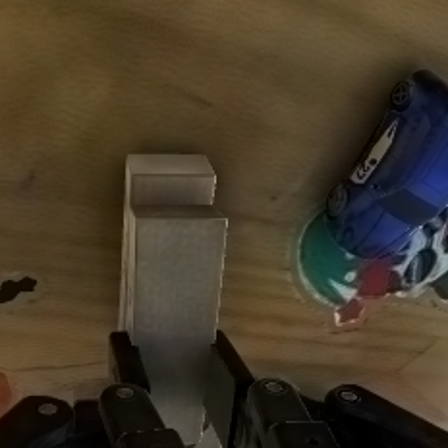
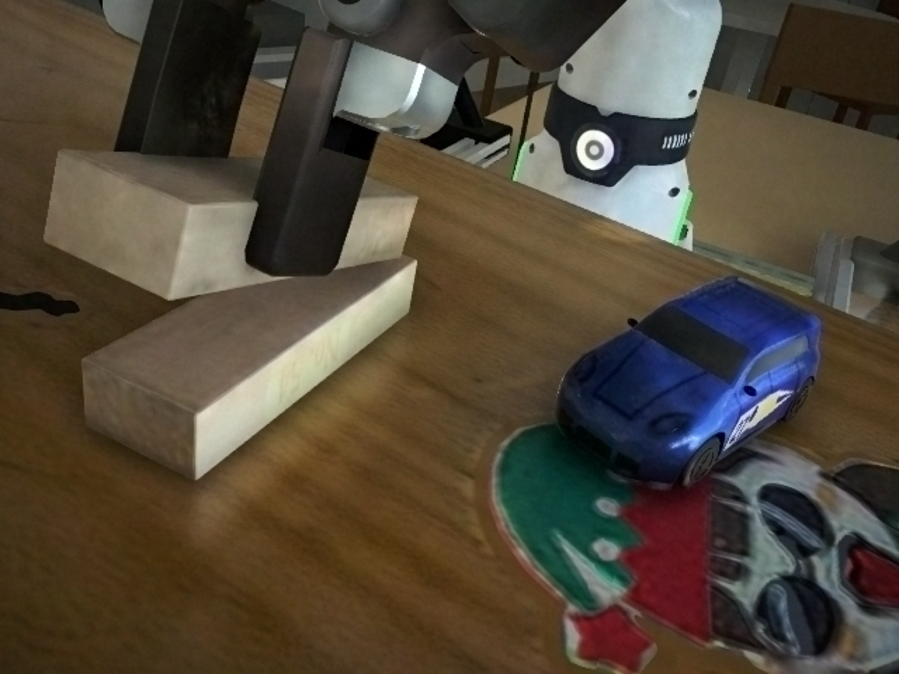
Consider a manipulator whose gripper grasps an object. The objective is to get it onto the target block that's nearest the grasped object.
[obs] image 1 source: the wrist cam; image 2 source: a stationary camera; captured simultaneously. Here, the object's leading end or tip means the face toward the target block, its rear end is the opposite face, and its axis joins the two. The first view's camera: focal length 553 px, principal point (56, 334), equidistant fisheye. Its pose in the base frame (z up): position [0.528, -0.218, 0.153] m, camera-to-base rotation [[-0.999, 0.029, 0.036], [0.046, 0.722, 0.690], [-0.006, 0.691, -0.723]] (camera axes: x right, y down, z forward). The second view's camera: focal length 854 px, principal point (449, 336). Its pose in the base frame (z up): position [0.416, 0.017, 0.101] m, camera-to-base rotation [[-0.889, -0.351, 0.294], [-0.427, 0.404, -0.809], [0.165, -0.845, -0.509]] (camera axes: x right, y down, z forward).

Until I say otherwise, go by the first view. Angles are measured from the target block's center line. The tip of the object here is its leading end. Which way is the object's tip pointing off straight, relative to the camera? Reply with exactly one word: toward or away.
away

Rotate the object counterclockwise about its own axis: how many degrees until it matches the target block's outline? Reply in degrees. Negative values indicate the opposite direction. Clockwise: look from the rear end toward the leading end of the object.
0

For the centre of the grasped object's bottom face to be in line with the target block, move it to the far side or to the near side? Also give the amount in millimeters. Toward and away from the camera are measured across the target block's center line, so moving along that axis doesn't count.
near side, 5.9 mm

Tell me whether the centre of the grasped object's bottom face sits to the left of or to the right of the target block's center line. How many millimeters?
left, 2.4 mm

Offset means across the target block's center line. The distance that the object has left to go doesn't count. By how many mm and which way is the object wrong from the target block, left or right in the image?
2.4 mm left
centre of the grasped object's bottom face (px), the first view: (165, 321)
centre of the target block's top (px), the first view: (163, 280)
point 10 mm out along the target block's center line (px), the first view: (168, 300)
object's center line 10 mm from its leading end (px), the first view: (171, 337)
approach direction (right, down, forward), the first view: [0.01, -0.69, 0.72]
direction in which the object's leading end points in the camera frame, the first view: [-0.01, -0.48, 0.88]
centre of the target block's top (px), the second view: (275, 300)
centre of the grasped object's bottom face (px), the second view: (255, 251)
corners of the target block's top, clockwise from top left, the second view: (76, 358), (327, 224), (420, 259), (197, 416)
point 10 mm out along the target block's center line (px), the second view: (278, 255)
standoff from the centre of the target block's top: 12.9 mm
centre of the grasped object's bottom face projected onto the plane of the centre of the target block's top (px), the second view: (252, 311)
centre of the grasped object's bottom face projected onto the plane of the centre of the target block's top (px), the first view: (159, 295)

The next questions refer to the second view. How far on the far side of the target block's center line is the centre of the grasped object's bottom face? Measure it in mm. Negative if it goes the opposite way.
-4.7

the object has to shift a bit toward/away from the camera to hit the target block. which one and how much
away, 4.7 mm

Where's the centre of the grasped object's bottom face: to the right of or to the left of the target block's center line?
left

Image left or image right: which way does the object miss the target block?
Image left
